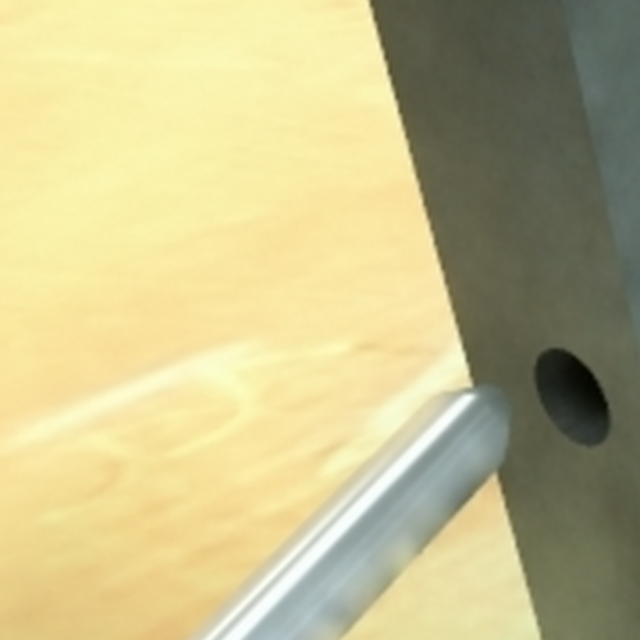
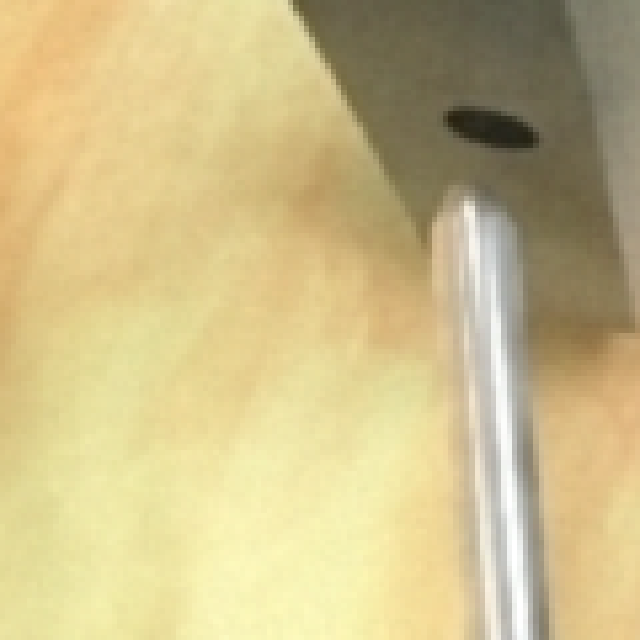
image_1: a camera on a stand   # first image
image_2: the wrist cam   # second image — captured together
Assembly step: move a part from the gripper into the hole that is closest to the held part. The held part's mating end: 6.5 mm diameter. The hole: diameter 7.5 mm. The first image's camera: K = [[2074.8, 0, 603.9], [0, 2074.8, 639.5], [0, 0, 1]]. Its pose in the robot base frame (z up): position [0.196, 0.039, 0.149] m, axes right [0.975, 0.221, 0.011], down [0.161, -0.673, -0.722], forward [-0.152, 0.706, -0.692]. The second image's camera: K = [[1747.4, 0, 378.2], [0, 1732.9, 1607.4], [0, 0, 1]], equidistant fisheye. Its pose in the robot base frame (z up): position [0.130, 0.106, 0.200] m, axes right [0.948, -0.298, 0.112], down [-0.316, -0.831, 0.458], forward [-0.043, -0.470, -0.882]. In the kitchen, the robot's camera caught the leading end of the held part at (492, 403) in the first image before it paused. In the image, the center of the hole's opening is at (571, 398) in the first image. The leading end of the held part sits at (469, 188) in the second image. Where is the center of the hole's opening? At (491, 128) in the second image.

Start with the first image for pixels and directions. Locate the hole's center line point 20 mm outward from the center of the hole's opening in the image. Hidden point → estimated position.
(348, 529)
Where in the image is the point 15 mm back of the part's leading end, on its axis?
(374, 524)
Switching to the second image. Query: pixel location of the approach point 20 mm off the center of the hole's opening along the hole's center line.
(423, 342)
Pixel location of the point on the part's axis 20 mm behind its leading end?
(488, 420)
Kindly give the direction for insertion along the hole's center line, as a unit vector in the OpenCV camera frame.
[0.26, -0.87, -0.42]
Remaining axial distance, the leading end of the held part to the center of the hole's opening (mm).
7 mm
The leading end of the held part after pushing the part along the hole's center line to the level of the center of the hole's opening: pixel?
(493, 115)
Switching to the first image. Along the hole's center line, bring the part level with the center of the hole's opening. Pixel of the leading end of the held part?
(568, 360)
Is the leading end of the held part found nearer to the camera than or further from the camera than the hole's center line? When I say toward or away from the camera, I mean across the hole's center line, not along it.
Nearer
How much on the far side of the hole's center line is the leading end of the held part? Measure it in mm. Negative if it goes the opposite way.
-2
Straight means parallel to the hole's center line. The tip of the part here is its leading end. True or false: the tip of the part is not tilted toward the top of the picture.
False
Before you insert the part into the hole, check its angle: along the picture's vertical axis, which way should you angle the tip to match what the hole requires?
Down
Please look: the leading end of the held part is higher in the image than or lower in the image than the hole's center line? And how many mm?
Higher, 2 mm
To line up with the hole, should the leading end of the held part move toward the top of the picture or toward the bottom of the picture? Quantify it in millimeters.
Down, 2 mm
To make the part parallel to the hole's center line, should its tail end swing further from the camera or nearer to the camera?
Further
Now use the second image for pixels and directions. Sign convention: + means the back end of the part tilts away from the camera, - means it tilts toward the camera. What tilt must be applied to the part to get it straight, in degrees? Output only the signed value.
+2
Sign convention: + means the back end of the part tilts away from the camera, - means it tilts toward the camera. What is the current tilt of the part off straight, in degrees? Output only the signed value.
-2
